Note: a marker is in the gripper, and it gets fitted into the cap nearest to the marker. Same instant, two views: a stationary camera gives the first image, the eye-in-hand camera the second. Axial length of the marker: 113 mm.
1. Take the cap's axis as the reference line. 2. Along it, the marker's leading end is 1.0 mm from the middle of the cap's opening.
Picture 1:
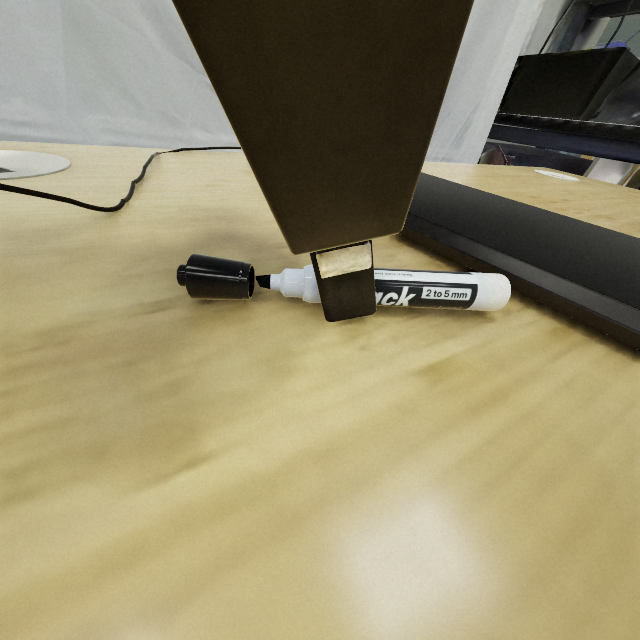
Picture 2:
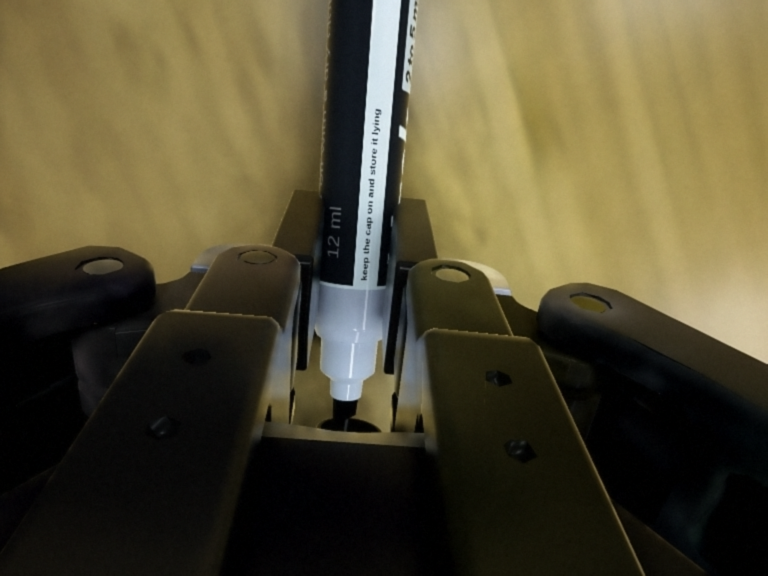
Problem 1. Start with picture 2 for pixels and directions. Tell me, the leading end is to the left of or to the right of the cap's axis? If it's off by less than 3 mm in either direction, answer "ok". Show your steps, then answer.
Leading end at [339, 424], cap at [349, 430]
Gap along the axis ≈ 1.0 mm
Pushed straight in, it lands at [339, 428]
Its miss has a component of 10.9 px left
Scale that way ≈ 4.47 px/mm
Offset = 10.9 / 4.47 = 2.4 mm
Final answer: ok
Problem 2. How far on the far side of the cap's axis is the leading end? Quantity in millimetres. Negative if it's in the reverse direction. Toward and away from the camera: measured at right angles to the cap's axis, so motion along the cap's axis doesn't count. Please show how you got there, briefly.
Picture 2: leading end at [339, 424], cap at [349, 430]
Picture 1: leading end at [255, 279], cap at [251, 281]
Let g be the gap along the axis, d the offset away from picture 2's camera, and s the offset to the right in picture 2
s ≈ -2.4 mm
In picture 2 it looks 1.1 mm out along the axis: 0.92 g + 0.4 d = 1.1
In picture 1 it looks -1.0 mm across the axis (down is positive): 0.85 d + 0.52 s = -1.0
Solving: g = 1.1 mm, d = 0.3 mm
Final answer: +0.3
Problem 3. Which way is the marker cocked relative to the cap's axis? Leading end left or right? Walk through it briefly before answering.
Leading end at [339, 424]
50 mm back along its center line: [355, 198]
If it were straight, that would be at [369, 199]
The difference has a component of 14.1 px left
At about 4.79 px/mm, that's 14.1 / 4.79 = 2.9 mm
Its back end leans asin(2.9 / 50) = 3° that way, so its leading end points right
Final answer: right
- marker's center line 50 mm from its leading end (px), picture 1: [368, 285]
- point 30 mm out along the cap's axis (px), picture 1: [322, 288]
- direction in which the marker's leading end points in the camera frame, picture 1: [-0.99, -0.03, -0.12]
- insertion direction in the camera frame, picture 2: [-0.14, 0.98, 0.15]
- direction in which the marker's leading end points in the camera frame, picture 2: [-0.08, 0.98, 0.17]
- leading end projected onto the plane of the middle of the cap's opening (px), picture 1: [252, 279]
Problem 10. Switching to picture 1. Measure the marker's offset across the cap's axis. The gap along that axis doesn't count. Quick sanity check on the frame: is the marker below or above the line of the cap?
Above
